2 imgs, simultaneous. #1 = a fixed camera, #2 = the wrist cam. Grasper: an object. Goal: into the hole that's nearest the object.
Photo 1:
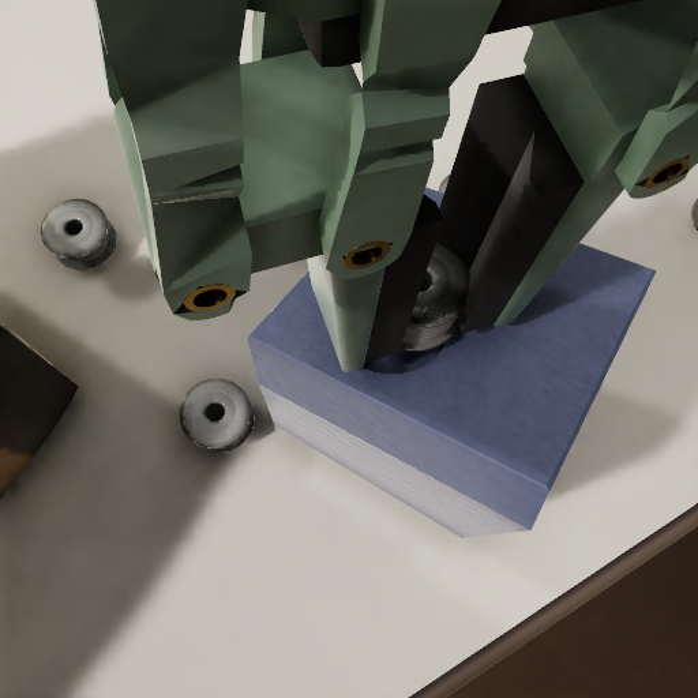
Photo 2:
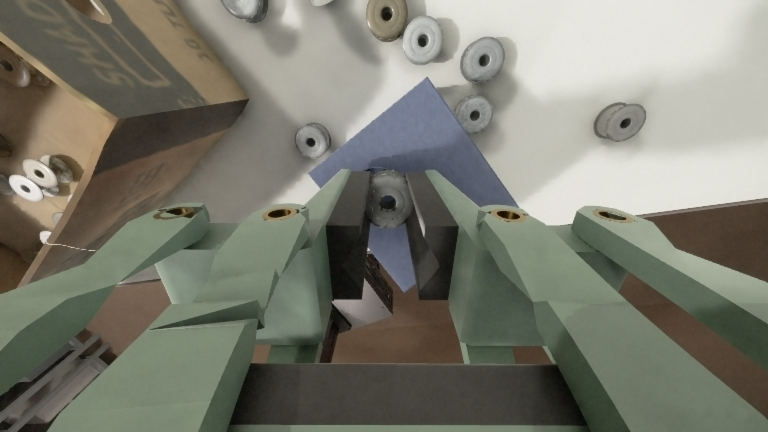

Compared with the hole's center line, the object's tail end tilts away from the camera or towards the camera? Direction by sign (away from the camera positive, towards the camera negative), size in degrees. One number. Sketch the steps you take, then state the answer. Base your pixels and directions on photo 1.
Leading end at (411, 307)
10 mm back along its center line: (417, 283)
If it were straight, that would be at (414, 275)
The difference has a component of 6.6 px towards the camera
At about 3.5 px/mm, that's 6.6 / 3.5 = 1.9 mm
Its tail end leans asin(1.9 / 10) = 11° that way, so its leading end points away from the camera
=> -11

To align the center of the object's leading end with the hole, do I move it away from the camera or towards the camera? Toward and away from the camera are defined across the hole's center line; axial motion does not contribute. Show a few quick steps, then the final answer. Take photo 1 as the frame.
Leading end at (411, 307), hole at (390, 328)
Gap along the axis ≈ 4.5 mm
Pushed straight in, it lands at (410, 321)
Its miss has a component of 7.9 px away from the camera
Scale that way ≈ 3.42 px/mm
Offset = 7.9 / 3.42 = 2.3 mm
=> Towards

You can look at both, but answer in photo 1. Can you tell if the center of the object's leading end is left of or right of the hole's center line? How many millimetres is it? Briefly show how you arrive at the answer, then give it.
Leading end at (411, 307), hole at (390, 328)
Gap along the axis ≈ 4.5 mm
Pushed straight in, it lands at (410, 321)
Its miss has a component of 20.0 px right
Scale that way ≈ 4.47 px/mm
Offset = 20.0 / 4.47 = 4.5 mm
=> Right, 4.5 mm
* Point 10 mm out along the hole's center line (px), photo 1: (391, 297)
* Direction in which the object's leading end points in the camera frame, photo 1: [-0.02, 0.45, 0.89]
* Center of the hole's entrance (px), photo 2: (376, 195)
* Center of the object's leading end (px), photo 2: (387, 195)
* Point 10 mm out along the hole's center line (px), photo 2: (376, 196)
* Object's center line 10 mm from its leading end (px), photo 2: (388, 201)
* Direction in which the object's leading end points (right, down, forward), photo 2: [0.01, -0.33, 0.94]
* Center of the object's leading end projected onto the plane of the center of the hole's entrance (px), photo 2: (387, 194)

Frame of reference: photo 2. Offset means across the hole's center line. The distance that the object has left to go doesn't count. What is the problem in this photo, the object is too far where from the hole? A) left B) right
B

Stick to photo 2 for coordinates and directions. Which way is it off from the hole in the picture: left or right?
Right
